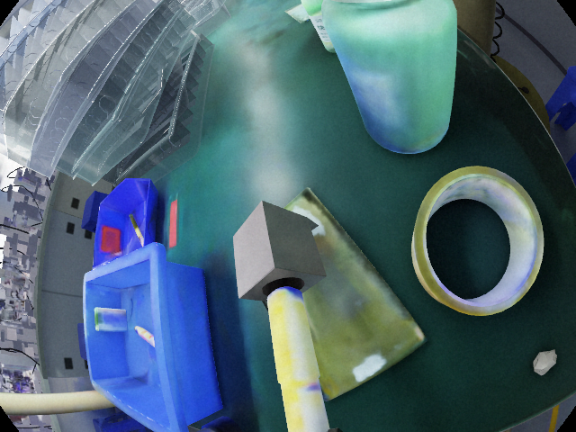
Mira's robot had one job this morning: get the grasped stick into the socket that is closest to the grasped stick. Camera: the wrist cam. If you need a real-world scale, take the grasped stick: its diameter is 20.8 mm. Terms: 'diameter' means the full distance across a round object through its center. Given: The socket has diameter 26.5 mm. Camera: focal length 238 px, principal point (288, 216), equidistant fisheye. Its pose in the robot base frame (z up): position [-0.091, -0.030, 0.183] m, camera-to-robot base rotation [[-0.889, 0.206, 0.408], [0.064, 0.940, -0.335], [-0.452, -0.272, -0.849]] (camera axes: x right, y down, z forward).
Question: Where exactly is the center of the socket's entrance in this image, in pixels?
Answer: (283, 287)

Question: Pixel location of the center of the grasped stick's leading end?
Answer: (284, 293)

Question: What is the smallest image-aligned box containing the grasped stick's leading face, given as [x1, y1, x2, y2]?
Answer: [269, 285, 298, 300]

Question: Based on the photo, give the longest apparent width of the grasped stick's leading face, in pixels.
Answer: 30 px

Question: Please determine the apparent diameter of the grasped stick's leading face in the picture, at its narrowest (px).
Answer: 15 px

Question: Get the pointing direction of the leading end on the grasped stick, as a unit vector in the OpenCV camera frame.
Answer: [-0.15, -0.65, 0.75]

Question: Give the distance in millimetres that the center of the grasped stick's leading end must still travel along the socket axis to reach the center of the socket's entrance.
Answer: 3.4 mm

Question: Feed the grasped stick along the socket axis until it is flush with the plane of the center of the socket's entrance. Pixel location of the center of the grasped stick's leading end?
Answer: (283, 288)

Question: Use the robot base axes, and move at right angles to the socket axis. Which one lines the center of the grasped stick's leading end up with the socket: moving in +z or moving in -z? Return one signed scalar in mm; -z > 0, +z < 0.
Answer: -0.3

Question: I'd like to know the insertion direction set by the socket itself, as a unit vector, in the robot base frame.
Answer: [0.29, -0.92, -0.26]

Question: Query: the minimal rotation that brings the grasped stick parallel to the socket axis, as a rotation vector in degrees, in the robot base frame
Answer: [-8, -2, -2]

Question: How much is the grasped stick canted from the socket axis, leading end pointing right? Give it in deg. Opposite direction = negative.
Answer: 2

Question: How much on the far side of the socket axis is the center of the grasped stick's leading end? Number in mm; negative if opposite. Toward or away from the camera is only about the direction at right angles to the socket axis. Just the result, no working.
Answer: 0.5

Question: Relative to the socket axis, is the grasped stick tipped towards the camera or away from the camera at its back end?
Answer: Towards

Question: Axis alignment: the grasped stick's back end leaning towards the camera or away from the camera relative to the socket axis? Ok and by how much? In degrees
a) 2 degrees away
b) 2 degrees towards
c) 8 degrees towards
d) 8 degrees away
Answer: c

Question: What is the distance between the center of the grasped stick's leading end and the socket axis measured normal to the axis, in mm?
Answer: 0.5 mm
